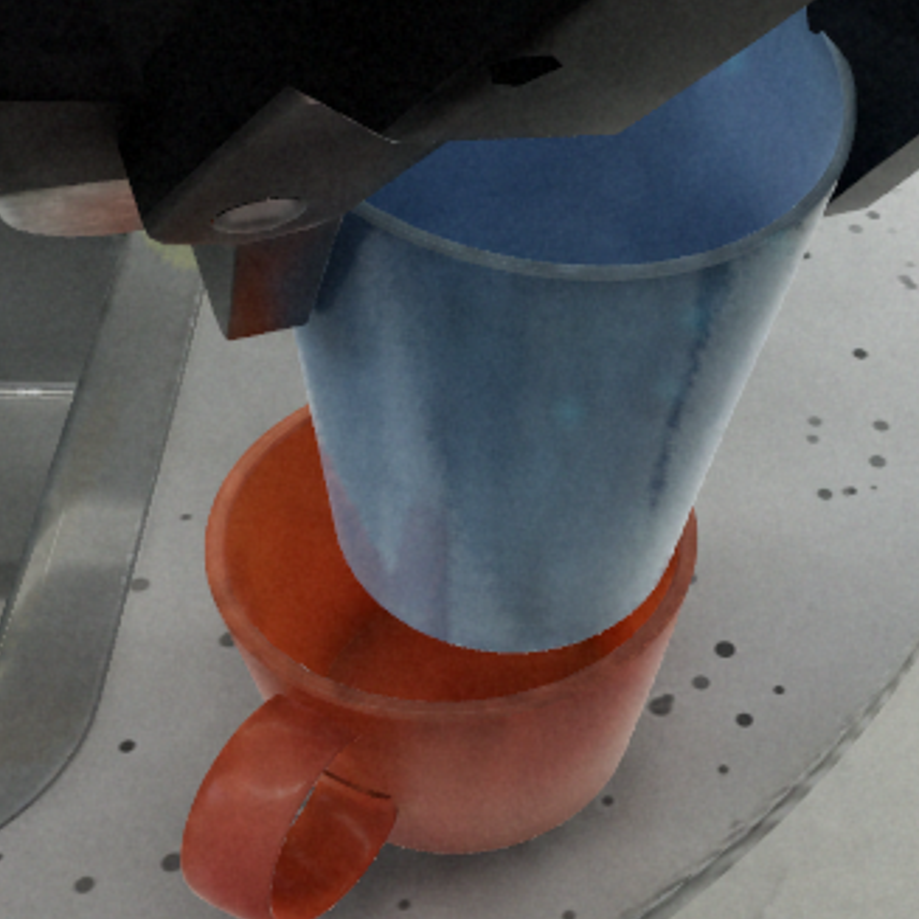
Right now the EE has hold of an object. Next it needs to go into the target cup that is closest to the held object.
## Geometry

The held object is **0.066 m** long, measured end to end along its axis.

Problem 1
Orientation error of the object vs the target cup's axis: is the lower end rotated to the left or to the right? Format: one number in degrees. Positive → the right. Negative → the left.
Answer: -3.2

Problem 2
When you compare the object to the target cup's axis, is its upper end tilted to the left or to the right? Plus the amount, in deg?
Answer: Right, 3.2°

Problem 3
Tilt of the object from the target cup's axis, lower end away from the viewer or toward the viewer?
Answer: Away

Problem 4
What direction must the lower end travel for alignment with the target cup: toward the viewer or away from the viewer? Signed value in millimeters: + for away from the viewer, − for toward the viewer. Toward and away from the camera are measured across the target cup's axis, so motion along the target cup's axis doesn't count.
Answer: 10

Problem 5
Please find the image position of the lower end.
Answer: (510, 510)

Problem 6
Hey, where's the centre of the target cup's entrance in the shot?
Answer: (460, 521)

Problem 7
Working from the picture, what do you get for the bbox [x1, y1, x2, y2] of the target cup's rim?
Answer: [223, 377, 678, 696]

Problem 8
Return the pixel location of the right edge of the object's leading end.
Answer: (676, 511)

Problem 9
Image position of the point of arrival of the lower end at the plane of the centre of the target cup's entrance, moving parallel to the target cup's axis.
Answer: (511, 578)

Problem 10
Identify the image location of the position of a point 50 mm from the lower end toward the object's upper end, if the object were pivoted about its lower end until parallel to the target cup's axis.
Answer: (508, 130)

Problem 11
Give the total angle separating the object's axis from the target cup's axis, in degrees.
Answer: 9.8°
